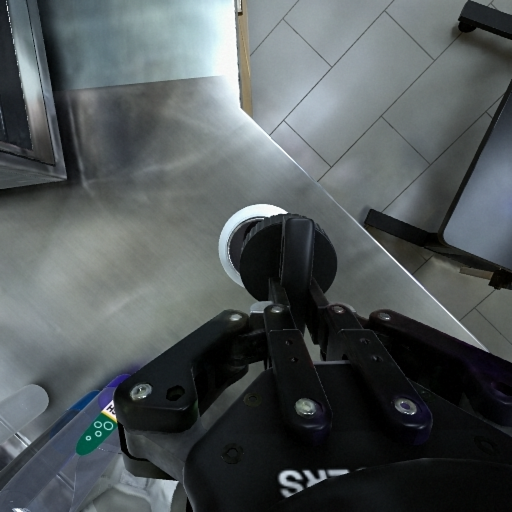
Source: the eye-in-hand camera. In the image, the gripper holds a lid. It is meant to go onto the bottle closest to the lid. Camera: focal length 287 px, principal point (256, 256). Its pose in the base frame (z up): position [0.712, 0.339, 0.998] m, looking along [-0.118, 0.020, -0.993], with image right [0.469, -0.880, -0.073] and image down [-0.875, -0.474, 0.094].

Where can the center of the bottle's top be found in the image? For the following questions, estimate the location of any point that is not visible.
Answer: (259, 251)

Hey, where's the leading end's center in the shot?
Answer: (285, 256)

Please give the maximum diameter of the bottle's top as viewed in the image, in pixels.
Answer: 66 px

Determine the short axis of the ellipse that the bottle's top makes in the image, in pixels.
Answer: 64 px

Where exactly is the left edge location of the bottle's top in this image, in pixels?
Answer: (226, 250)

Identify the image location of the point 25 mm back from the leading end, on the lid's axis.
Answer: (288, 271)

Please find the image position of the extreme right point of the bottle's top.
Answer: (292, 251)

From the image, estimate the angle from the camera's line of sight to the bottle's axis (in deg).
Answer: 6°

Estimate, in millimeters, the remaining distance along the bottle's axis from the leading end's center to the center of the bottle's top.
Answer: Hard to tell from nearly end-on: about 22 to 49 mm. A look from the side would help.

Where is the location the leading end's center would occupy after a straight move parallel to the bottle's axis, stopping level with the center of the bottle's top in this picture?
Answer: (284, 252)

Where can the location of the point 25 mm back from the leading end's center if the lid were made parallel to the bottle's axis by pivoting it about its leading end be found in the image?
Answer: (286, 260)

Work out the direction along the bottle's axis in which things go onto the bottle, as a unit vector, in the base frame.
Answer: [0.00, 0.00, -1.00]

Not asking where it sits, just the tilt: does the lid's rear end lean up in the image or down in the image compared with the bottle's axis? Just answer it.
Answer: down

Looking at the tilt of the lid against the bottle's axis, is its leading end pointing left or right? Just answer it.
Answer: left

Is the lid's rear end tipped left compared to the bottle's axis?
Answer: no

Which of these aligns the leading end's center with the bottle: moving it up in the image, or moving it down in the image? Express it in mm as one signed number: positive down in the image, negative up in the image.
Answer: -1.1

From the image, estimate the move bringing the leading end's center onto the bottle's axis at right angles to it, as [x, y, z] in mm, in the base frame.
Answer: [-9.6, 20.4, 0.0]

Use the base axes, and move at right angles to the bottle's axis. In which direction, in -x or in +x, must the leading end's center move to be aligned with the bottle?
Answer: -x
